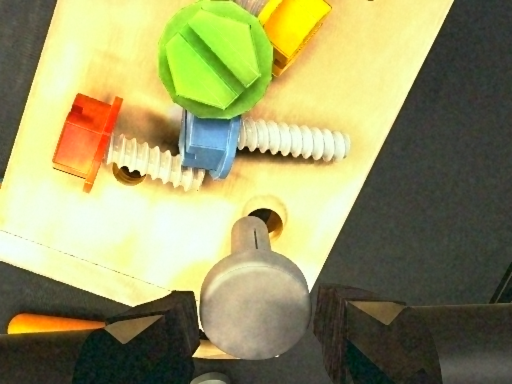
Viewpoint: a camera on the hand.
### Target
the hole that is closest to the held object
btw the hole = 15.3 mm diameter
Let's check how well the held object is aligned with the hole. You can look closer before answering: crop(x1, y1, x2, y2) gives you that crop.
crop(180, 170, 330, 320)
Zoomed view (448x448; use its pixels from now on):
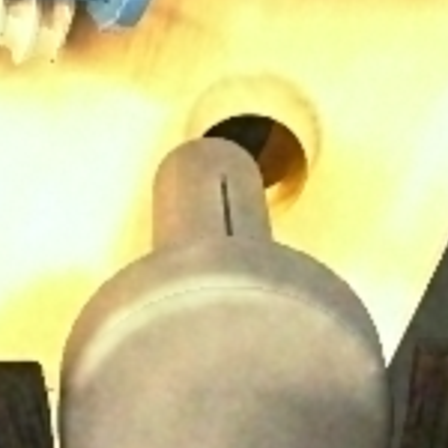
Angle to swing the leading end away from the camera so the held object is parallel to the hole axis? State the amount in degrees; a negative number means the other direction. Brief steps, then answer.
If it were straight, the held object would be seen about 21° from end-on
It's seen about 26° from end-on
Its rear end leans 26 - 21 = 5° away from the camera, so its leading end points towards the camera
=> 5
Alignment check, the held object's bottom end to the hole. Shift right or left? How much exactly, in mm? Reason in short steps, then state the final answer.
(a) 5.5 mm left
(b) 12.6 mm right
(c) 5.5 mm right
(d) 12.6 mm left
Leading end at x=207, y=186, hole at x=248, y=170
Gap along the axis ≈ 3.3 mm
Pushed straight in, it lands at x=206, y=177
Its miss has a component of 42.1 px left
Scale that way ≈ 7.72 px/mm
Offset = 42.1 / 7.72 = 5.5 mm
=> c
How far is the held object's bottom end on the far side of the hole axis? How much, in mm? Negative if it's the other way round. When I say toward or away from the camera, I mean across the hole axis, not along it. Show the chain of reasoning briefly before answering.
Leading end at x=207, y=186, hole at x=248, y=170
Gap along the axis ≈ 3.3 mm
Pushed straight in, it lands at x=206, y=177
Its miss has a component of 2.4 px away from the camera
Scale that way ≈ 7.25 px/mm
Offset = 2.4 / 7.25 = 0.3 mm
=> 0.3
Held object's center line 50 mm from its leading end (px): x=225, y=406
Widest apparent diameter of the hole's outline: 119 px
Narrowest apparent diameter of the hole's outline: 110 px
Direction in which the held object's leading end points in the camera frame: [-0.05, -0.36, 0.93]
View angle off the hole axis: 21°
